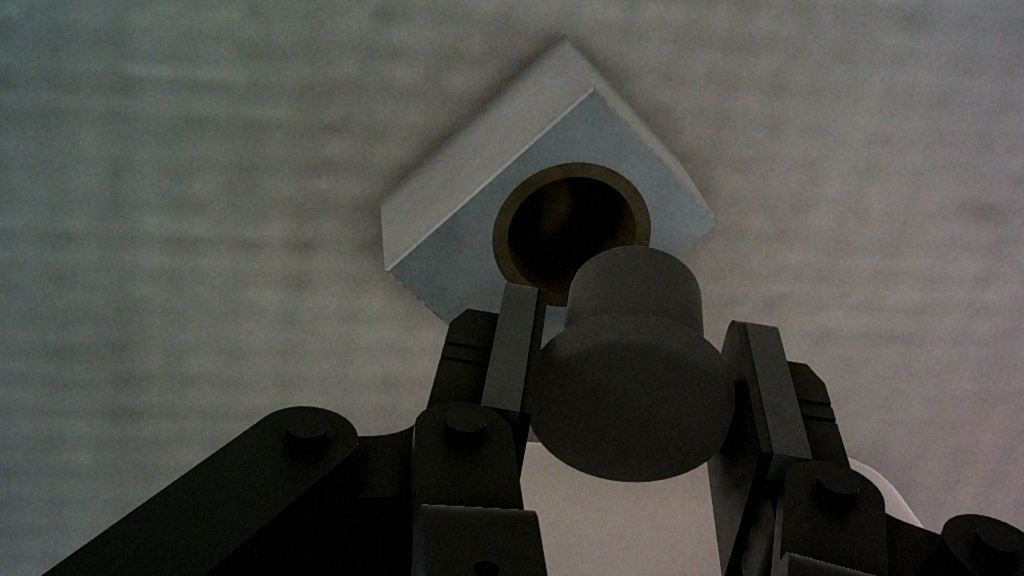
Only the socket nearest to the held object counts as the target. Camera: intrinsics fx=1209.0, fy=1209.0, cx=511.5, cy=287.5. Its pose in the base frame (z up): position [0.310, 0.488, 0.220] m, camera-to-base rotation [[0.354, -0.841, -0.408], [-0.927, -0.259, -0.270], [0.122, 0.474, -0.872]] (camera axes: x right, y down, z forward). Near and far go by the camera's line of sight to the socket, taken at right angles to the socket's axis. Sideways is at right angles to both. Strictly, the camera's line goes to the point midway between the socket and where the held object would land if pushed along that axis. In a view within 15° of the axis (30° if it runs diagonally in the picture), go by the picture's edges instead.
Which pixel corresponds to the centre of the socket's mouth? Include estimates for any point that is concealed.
[572, 236]
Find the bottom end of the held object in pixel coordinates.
[635, 293]
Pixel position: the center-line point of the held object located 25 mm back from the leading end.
[630, 403]
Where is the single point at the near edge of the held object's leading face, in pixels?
[613, 243]
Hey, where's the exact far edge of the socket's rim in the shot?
[593, 288]
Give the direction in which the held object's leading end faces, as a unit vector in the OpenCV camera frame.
[0.11, -0.64, 0.76]
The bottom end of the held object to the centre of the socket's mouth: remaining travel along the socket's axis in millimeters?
21 mm
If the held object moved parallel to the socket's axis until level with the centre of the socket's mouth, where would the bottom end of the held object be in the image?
[610, 237]
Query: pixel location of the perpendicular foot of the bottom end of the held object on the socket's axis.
[593, 293]
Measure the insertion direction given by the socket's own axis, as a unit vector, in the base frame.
[0.00, 0.00, -1.00]
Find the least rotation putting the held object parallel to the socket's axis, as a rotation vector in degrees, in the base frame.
[8, 16, 0]
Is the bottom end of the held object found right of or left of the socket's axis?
right
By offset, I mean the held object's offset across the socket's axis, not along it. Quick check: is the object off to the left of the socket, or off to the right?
It's off to the right.
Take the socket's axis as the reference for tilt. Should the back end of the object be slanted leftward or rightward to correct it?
It should be slanted rightward.
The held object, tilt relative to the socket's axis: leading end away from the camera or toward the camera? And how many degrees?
toward, 6.1°
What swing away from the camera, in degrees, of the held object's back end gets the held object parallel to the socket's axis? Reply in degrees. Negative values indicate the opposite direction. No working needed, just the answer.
-6.1
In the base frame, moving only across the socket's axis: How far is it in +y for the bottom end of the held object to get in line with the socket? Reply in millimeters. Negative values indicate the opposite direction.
7
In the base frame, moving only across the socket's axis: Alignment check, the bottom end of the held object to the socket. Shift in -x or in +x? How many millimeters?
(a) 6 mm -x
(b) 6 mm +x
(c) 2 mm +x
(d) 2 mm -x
d
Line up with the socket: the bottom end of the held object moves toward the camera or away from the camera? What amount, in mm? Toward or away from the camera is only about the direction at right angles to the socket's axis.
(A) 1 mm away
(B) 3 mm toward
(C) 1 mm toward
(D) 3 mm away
B
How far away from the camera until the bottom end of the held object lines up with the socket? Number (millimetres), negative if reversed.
-3
